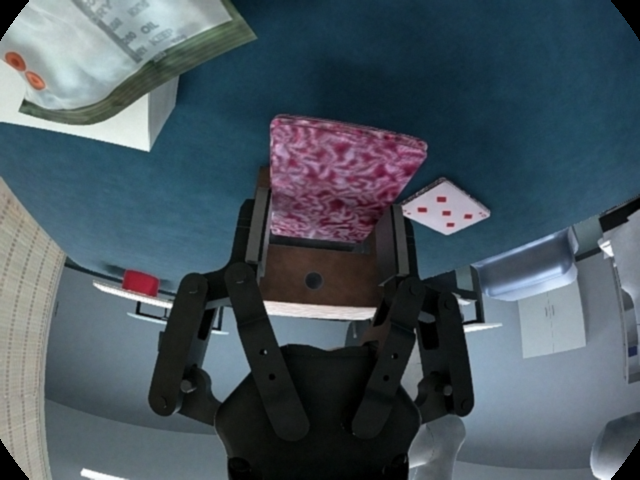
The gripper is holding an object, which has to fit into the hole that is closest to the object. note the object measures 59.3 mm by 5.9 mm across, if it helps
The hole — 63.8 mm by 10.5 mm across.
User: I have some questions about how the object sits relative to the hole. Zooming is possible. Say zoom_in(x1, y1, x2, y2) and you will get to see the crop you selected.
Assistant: zoom_in(220, 100, 420, 300)
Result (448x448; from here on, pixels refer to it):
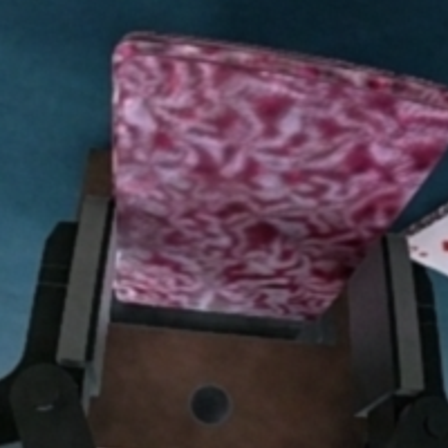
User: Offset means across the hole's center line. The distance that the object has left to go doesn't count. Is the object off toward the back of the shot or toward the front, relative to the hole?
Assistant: Toward the back
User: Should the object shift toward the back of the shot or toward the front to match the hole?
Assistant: Toward the front
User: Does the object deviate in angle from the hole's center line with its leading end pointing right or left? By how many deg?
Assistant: Right, 0.7°
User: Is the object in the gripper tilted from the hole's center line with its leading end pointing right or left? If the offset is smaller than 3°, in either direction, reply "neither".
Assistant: neither
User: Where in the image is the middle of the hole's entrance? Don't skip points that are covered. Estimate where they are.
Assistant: x=214, y=315
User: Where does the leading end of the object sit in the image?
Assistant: x=219, y=302
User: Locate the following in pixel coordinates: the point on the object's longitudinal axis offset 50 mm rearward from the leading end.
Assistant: x=254, y=200
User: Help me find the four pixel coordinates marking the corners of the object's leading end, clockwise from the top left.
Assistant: x=121, y=283, x=313, y=303, x=314, y=321, x=119, y=302
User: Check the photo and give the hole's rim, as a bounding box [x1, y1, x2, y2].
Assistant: [101, 289, 322, 341]
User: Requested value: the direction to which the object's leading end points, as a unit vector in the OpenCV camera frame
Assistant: [-0.15, 0.40, 0.90]
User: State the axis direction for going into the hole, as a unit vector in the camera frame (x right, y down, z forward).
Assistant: [-0.17, 0.40, 0.90]
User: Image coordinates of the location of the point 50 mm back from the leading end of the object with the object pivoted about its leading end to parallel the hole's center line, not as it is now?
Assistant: x=257, y=200
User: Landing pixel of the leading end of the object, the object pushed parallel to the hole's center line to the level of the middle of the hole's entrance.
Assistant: x=217, y=306
